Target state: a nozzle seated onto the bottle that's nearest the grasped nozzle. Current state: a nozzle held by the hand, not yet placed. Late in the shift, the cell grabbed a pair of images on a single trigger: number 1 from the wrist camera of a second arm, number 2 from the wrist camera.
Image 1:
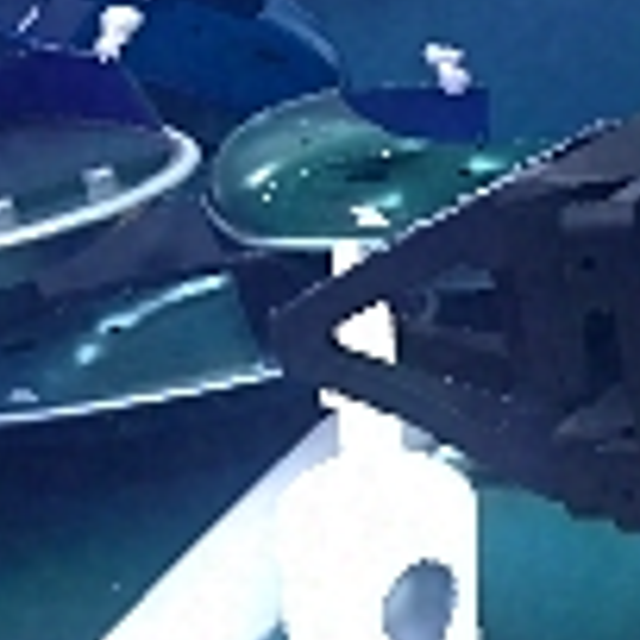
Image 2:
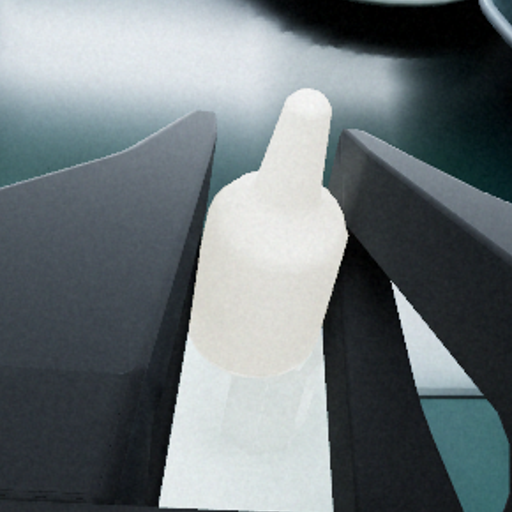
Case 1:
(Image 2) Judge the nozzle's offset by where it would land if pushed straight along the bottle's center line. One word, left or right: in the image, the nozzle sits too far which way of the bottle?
left
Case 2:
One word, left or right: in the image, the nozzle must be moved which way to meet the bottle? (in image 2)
right
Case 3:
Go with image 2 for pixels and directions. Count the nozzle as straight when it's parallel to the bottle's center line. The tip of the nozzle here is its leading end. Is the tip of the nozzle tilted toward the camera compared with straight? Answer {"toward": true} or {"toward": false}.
{"toward": true}
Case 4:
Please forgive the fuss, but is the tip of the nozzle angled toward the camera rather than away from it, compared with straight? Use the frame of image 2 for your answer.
Yes
